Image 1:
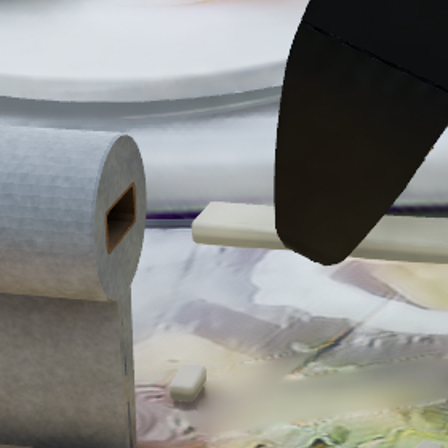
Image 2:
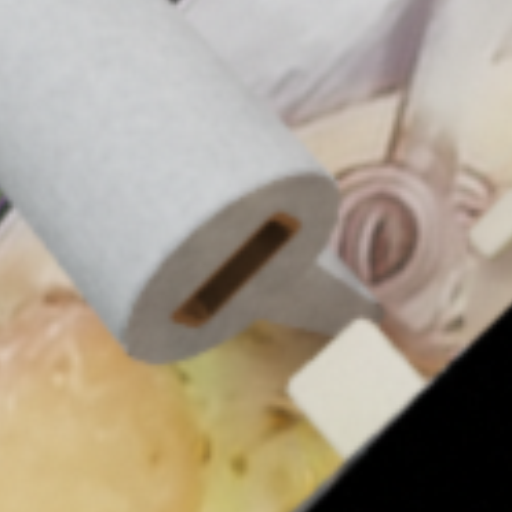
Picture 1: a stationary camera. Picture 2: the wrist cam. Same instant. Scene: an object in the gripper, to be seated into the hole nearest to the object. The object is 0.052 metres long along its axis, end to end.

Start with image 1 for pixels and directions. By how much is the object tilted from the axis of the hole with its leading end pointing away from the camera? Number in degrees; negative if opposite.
1
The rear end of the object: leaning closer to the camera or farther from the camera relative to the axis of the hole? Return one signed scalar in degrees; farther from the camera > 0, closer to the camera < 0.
-1
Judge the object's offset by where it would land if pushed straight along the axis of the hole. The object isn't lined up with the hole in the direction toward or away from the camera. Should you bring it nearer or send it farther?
Nearer
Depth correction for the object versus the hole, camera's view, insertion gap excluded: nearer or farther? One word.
nearer
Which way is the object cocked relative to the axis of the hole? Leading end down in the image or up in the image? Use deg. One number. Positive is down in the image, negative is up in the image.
0
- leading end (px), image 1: [199, 221]
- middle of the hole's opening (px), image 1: [121, 217]
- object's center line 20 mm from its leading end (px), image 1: [310, 230]
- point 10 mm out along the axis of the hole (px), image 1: [175, 221]
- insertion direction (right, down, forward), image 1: [-0.95, -0.08, 0.30]
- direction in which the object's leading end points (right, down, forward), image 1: [-0.95, -0.09, 0.31]
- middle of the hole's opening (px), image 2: [237, 270]
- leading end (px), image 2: [325, 351]
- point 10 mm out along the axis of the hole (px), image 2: [291, 334]
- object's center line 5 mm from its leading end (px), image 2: [354, 385]
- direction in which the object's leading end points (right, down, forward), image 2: [-0.63, -0.64, 0.44]
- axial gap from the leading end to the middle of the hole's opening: 14.0 mm
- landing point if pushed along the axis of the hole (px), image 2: [249, 261]
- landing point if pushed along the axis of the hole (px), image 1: [124, 216]
